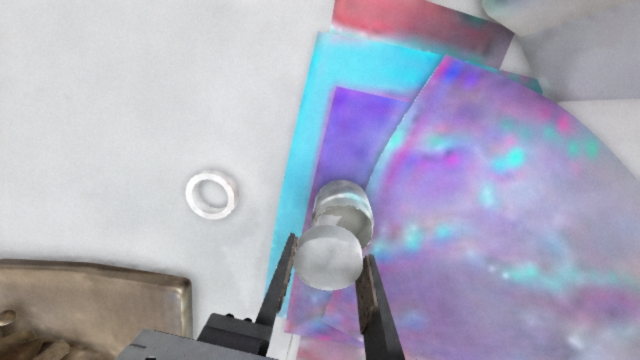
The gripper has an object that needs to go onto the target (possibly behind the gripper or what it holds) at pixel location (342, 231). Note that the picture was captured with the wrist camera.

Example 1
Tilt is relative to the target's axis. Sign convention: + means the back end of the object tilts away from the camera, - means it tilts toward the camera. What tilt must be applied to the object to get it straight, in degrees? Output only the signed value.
-8
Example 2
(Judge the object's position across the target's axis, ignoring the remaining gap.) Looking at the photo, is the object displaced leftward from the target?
Yes
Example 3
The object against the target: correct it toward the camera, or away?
toward the camera
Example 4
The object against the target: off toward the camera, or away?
away
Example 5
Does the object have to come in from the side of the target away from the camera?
Yes
